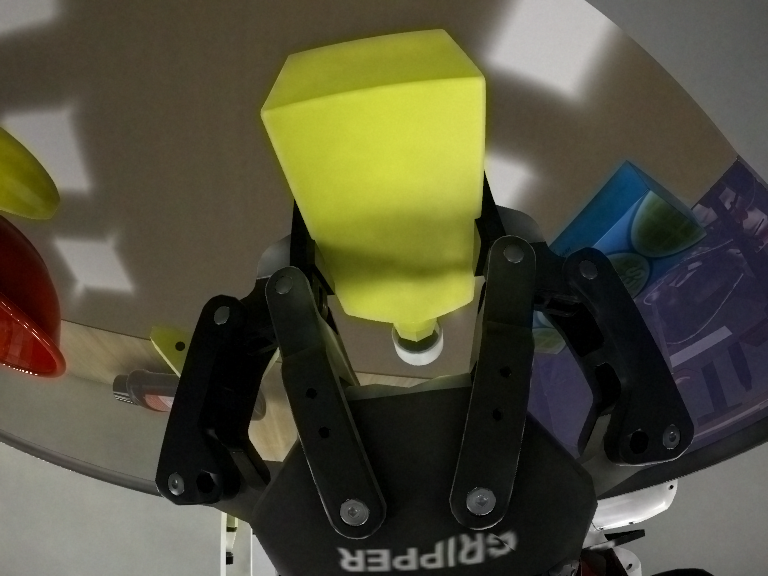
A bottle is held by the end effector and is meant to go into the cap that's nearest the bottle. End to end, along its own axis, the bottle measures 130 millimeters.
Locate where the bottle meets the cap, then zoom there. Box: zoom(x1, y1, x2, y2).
zoom(340, 230, 500, 390)
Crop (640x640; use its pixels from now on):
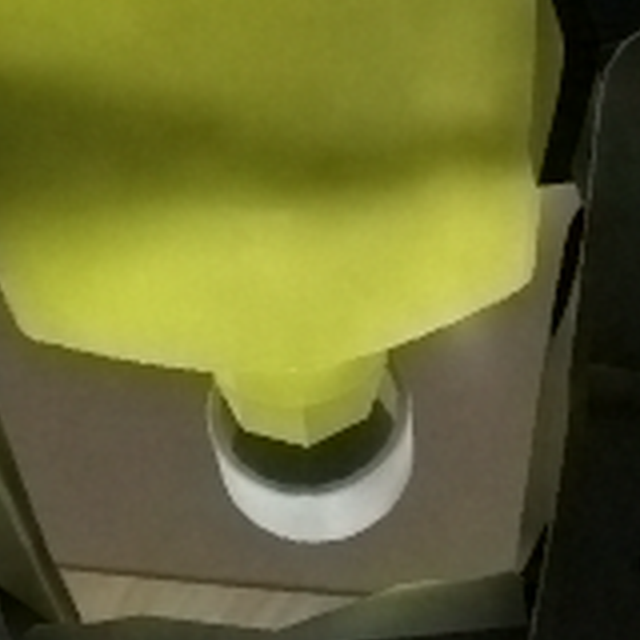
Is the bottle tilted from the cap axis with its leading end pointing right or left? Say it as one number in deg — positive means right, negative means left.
-1
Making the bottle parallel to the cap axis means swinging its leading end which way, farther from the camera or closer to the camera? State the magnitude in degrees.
0°
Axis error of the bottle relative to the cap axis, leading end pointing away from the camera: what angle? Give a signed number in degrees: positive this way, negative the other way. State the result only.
0
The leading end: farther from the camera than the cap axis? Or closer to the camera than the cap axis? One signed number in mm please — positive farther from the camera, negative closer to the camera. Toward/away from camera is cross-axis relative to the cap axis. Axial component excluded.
+2
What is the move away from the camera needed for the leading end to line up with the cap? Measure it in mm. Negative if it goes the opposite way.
-2
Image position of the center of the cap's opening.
(308, 406)
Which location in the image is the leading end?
(300, 369)
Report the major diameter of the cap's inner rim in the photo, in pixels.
178
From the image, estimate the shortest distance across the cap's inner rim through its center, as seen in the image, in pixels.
154
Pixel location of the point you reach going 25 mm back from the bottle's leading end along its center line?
(283, 260)
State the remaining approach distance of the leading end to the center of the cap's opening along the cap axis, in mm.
7 mm
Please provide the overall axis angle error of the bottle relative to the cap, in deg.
1
